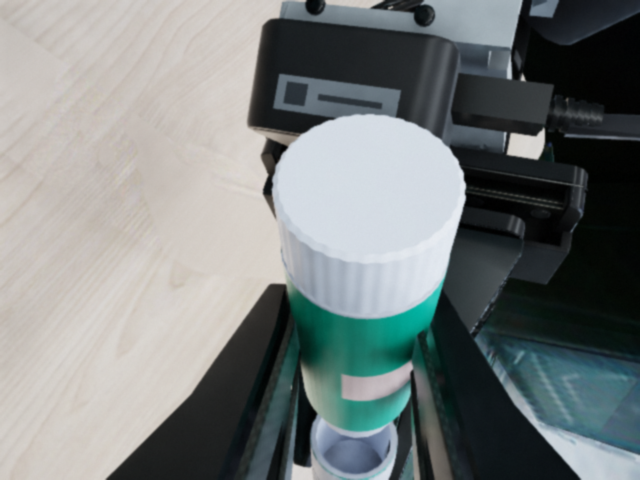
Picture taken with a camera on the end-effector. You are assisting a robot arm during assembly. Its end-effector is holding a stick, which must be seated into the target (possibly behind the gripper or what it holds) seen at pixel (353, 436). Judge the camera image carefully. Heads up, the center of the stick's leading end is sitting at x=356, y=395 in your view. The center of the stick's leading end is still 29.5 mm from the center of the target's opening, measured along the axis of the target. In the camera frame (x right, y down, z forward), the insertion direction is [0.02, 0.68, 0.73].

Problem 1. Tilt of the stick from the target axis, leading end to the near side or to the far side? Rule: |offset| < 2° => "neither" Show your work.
Leading end at x=356, y=395
50 mm back along its center line: x=361, y=295
If it were straight, that would be at x=365, y=257
The difference has a component of 35.7 px to the near side
At about 4.55 px/mm, that's 35.7 / 4.55 = 7.8 mm
Its rear end leans asin(7.8 / 50) = 9° that way, so its leading end points to the far side
=> Far side
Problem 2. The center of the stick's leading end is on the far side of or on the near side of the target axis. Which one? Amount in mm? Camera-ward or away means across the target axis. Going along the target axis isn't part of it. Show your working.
Leading end at x=356, y=395, target at x=353, y=436
Gap along the axis ≈ 29.5 mm
Pushed straight in, it lands at x=353, y=445
Its miss has a component of 9.9 px to the near side
Scale that way ≈ 3.47 px/mm
Offset = 9.9 / 3.47 = 2.9 mm
=> Near side, 2.9 mm
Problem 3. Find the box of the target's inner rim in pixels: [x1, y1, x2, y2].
[316, 400, 391, 474]
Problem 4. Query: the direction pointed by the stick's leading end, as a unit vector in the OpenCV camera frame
[0.04, 0.56, 0.83]
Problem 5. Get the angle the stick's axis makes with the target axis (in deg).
9°
